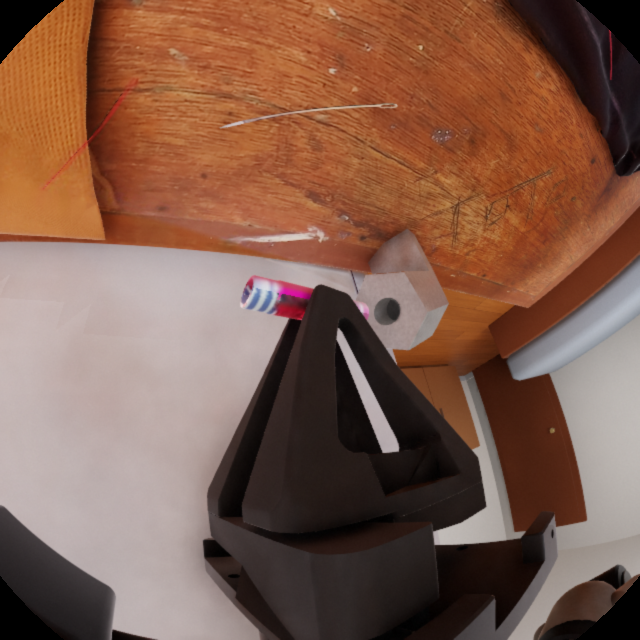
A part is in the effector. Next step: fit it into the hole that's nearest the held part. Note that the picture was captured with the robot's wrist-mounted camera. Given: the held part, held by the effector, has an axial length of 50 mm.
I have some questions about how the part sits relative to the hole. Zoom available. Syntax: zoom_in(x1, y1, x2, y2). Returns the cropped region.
zoom_in(220, 230, 430, 440)
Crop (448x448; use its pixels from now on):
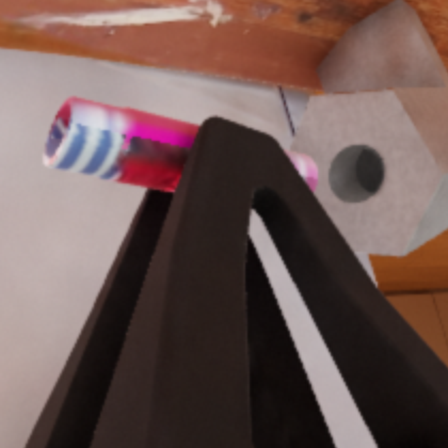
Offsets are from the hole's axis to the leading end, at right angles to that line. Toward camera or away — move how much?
3.3 mm away from the camera.
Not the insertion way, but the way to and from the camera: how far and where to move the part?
3.3 mm farther from the camera
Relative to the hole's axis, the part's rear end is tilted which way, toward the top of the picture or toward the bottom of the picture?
Up
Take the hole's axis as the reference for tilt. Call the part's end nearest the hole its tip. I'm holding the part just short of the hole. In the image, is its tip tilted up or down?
Down
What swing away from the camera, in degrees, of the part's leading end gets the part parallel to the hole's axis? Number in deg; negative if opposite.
11
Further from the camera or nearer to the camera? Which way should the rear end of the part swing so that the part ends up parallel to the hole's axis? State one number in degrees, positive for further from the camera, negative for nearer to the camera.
-11
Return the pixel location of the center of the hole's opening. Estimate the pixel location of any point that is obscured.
(355, 173)
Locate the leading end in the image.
(297, 183)
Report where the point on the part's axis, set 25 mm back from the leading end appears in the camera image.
(191, 159)
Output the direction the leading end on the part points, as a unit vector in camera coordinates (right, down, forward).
[0.82, 0.16, 0.55]
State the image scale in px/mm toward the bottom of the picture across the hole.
4.1
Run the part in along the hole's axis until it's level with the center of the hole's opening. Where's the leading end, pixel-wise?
(365, 165)
